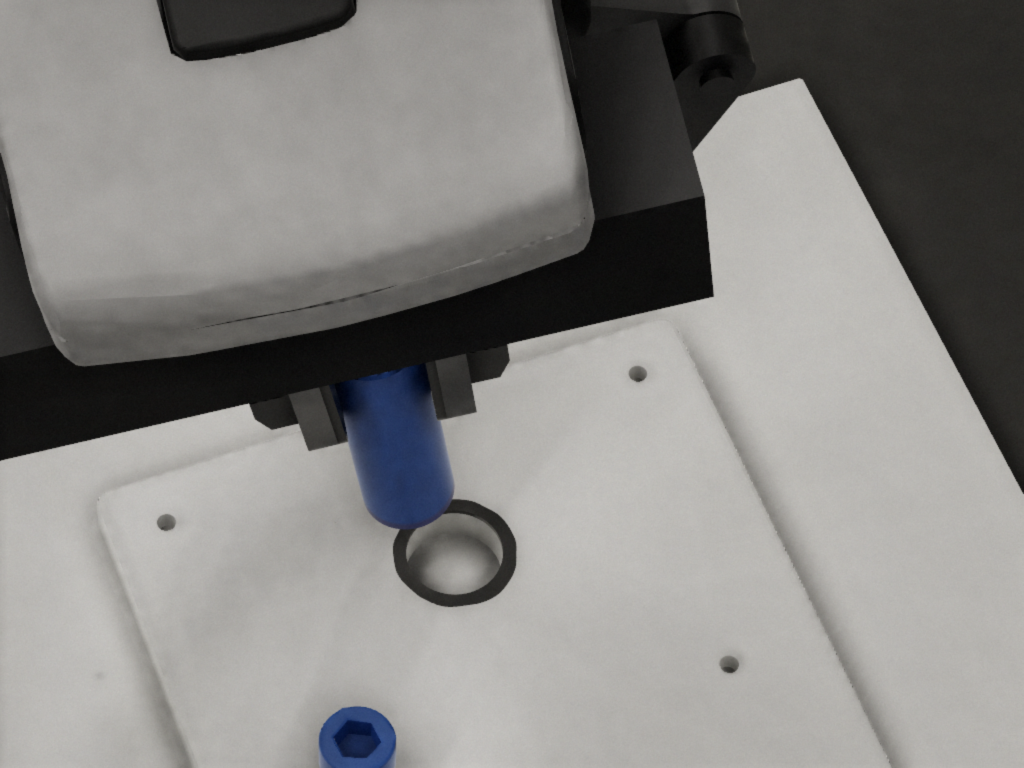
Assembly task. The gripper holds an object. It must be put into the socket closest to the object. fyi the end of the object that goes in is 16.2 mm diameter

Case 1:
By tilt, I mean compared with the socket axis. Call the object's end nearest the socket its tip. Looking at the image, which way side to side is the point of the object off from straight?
Right
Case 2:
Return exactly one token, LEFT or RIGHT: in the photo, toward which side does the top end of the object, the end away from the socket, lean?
LEFT
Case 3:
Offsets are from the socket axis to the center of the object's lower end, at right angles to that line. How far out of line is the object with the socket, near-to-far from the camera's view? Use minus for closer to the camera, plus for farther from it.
+3.3 mm
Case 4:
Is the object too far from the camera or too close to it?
Too far from the camera, by 3.3 mm.
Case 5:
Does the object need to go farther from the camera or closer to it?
Closer to the camera, by 3.3 mm.
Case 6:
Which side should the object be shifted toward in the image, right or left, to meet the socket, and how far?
Right, 8.3 mm
